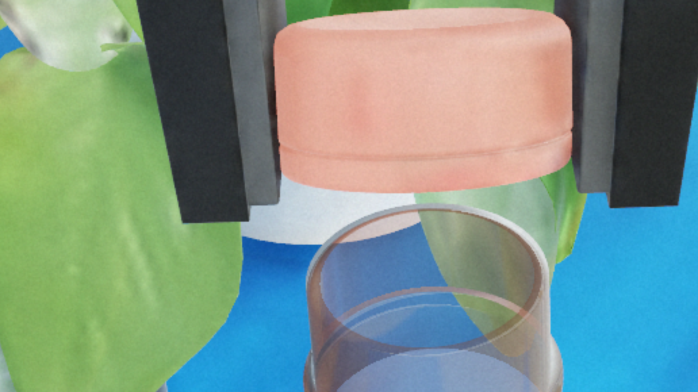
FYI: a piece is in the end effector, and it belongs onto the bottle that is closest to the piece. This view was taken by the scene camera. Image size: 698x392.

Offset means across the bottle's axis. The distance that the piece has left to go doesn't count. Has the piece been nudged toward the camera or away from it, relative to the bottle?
Away from it

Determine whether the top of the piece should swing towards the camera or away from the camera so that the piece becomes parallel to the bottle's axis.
Towards

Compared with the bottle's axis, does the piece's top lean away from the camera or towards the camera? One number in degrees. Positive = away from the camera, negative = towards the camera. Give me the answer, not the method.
25
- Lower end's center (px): (424, 165)
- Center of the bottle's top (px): (426, 274)
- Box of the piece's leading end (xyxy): [279, 141, 571, 194]
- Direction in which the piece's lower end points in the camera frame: [0.05, 0.97, 0.22]
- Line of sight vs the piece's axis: 80°
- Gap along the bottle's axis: 11 mm
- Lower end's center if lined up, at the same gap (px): (422, 191)
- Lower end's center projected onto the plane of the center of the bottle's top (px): (429, 249)
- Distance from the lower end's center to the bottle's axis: 4 mm
